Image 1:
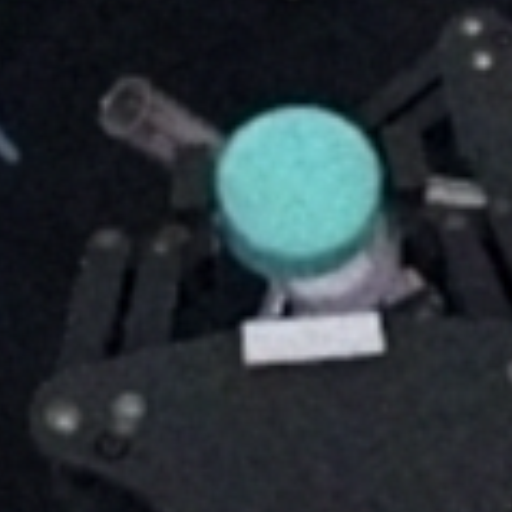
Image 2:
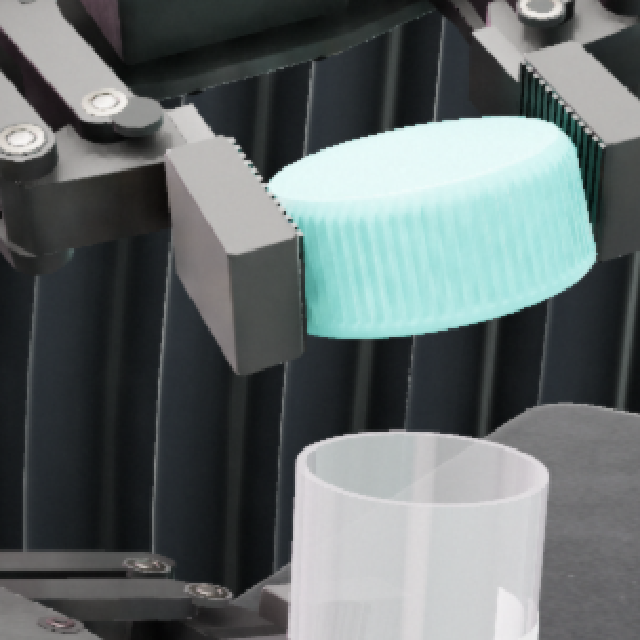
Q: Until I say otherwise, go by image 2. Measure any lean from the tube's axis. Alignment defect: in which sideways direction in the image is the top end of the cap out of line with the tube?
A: Left

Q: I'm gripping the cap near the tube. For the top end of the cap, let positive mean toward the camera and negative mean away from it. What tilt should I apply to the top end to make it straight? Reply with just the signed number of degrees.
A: -4

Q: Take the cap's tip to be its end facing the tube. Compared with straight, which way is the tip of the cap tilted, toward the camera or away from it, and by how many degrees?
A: Away from the camera, 4°

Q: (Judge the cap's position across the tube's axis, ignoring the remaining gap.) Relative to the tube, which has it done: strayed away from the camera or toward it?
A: toward
